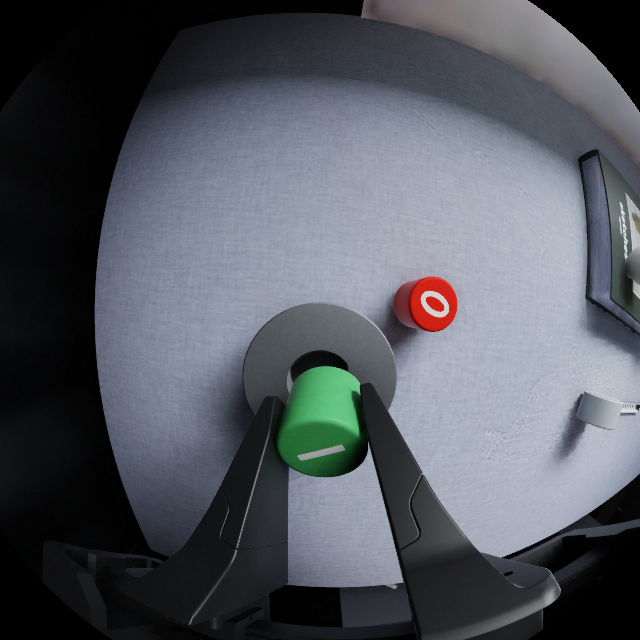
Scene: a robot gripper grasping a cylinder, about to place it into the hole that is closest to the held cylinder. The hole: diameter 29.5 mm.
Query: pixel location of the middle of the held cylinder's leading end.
(327, 396)
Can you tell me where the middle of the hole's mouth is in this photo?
(320, 382)
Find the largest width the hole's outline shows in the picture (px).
66 px
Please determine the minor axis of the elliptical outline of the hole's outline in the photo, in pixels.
62 px
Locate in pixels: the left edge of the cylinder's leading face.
(291, 396)
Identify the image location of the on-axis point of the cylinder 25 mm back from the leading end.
(321, 443)
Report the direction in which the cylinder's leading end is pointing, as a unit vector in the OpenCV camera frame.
[0.09, -0.35, 0.93]
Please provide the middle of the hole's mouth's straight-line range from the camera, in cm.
11.8 cm
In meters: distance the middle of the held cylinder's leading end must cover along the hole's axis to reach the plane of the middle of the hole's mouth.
0.016 m
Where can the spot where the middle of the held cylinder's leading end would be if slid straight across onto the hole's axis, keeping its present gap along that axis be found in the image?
(320, 394)
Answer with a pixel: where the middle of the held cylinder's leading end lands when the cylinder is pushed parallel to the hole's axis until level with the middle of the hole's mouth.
(325, 384)
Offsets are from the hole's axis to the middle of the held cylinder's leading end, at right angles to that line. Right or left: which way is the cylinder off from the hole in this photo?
It's off to the right.
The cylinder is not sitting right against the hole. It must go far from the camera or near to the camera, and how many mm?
Near to the camera, by 1 mm.
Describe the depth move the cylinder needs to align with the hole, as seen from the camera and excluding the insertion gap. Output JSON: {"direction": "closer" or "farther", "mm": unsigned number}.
{"direction": "closer", "mm": 1}
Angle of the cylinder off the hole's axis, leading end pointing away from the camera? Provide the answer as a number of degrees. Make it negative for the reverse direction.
-17
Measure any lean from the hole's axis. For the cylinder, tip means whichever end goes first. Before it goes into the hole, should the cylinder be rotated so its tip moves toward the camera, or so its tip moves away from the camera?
It should be rotated so its tip moves away from the camera.
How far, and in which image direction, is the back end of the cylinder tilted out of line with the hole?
7° to the left
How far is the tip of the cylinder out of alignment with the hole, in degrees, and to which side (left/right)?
7 degrees, right
